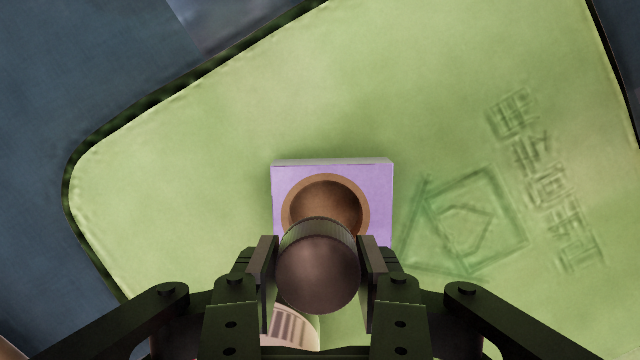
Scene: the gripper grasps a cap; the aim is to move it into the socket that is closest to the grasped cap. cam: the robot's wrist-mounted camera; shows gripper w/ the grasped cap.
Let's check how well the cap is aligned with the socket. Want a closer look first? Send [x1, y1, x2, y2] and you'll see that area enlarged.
[240, 130, 430, 320]
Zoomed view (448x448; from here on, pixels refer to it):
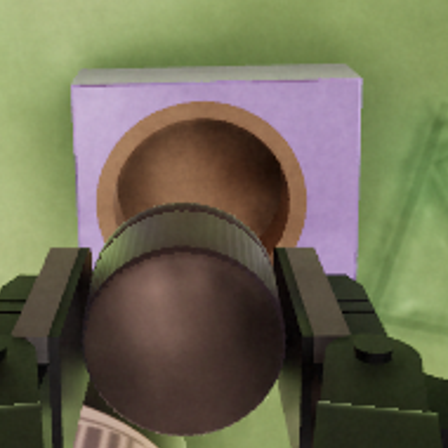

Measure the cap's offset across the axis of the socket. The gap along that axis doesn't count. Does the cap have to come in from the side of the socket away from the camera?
Yes
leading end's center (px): (183, 287)
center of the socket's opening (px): (201, 204)
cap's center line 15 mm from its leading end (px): (183, 325)
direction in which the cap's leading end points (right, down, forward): [0.00, -0.22, 0.98]
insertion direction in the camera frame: [-0.02, -0.23, 0.97]
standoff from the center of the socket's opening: 33.6 mm
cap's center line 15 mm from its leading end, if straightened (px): (185, 326)
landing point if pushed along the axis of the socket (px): (180, 223)
